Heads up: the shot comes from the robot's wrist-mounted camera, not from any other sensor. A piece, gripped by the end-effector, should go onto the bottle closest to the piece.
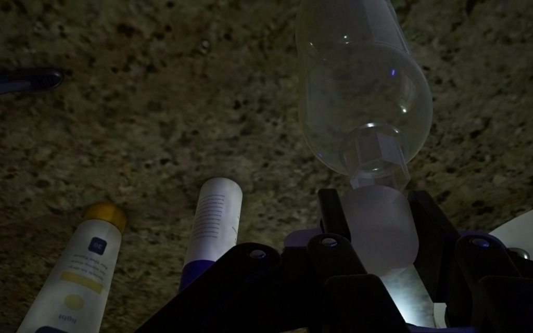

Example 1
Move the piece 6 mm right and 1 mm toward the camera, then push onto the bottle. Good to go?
Yes. It's already straight, so go ahead.
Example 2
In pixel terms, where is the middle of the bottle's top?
[380, 180]
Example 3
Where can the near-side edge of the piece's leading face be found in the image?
[363, 185]
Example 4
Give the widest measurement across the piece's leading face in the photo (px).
79
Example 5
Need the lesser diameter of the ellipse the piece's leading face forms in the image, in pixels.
55
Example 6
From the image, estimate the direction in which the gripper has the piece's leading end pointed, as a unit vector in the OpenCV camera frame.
[0.04, -0.62, 0.78]
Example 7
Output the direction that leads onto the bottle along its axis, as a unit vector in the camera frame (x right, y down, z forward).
[0.03, -0.63, 0.77]
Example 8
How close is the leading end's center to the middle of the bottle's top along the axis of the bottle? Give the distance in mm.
15 mm
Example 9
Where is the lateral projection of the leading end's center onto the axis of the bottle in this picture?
[386, 208]
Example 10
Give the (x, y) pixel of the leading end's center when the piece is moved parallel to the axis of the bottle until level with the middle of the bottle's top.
[365, 186]
